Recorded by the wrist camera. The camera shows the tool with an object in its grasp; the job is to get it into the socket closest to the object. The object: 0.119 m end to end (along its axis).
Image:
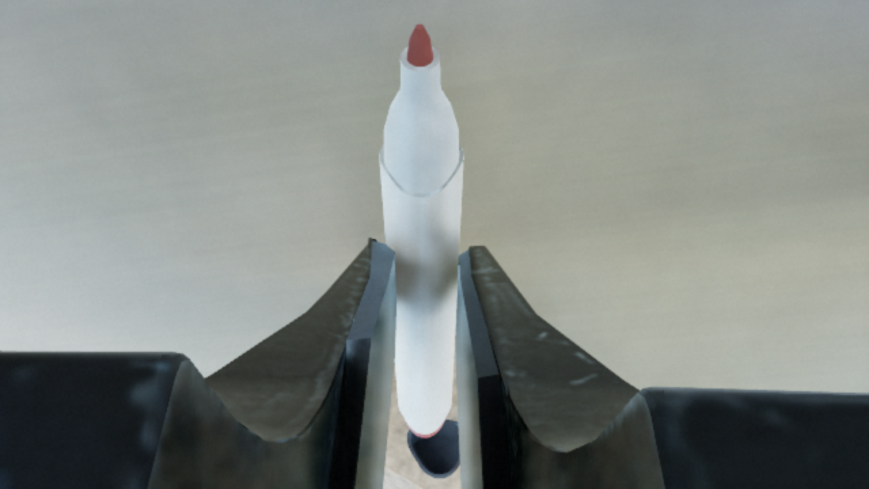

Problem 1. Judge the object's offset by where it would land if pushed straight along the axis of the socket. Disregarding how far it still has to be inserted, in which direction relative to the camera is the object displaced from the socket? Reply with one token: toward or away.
toward
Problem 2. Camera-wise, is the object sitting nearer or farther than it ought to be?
nearer
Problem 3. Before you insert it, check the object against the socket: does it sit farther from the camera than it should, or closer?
Closer
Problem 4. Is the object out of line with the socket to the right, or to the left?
left
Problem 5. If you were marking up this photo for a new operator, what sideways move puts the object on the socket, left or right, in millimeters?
Right, 4 mm
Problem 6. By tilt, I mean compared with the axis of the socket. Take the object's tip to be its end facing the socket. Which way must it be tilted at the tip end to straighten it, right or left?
left
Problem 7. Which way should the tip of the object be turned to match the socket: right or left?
Left
